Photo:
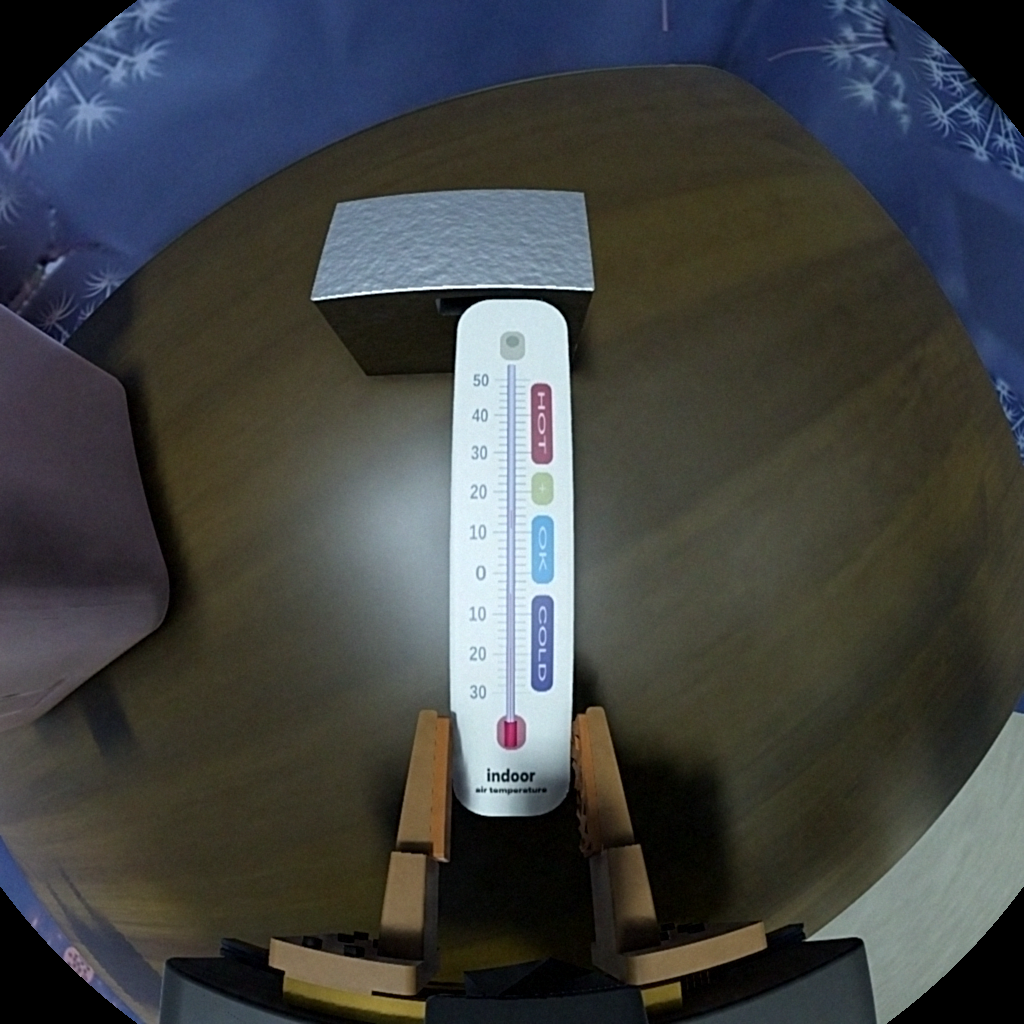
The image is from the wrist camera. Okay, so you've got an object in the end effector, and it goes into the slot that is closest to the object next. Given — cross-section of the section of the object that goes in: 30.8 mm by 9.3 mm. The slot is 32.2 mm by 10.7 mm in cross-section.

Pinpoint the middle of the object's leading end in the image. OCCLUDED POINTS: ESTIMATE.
[512, 306]

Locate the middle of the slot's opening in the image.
[489, 305]

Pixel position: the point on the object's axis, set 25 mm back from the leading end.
[512, 381]

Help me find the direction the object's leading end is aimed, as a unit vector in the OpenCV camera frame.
[0.00, -0.99, 0.12]

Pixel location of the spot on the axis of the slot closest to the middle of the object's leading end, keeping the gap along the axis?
[489, 312]

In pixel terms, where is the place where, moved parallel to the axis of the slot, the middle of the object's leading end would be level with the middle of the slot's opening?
[512, 298]

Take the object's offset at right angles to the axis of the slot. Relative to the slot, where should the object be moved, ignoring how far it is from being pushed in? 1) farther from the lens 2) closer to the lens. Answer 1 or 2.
1

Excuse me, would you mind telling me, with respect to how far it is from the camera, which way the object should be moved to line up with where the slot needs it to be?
Farther from the camera

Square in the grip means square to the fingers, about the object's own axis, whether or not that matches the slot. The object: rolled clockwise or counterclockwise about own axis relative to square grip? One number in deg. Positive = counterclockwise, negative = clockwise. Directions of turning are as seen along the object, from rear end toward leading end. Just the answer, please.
1
